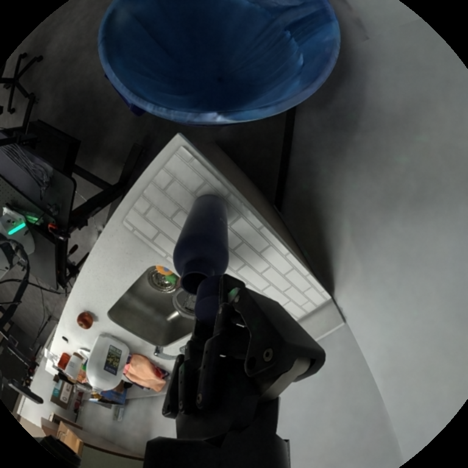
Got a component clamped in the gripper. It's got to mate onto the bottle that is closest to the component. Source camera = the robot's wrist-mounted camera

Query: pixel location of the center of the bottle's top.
(196, 284)
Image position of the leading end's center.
(220, 292)
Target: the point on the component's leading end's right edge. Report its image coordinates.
(242, 294)
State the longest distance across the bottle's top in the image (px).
33 px
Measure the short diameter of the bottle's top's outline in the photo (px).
24 px
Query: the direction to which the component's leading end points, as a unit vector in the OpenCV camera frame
[-0.03, -0.42, 0.91]
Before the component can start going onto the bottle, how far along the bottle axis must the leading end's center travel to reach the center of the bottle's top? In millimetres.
26 mm
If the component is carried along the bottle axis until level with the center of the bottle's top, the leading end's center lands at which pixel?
(220, 274)
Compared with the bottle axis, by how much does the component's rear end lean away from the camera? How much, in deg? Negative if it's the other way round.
-4
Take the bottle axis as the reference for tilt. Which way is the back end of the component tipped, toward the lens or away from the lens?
Toward the lens
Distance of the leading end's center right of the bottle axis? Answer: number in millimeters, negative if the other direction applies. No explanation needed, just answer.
24
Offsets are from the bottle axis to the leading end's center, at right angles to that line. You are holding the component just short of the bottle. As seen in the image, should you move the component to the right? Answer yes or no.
No
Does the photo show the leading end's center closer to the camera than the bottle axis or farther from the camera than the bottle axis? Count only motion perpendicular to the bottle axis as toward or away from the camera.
closer
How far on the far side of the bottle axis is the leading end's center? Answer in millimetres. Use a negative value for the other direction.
-16
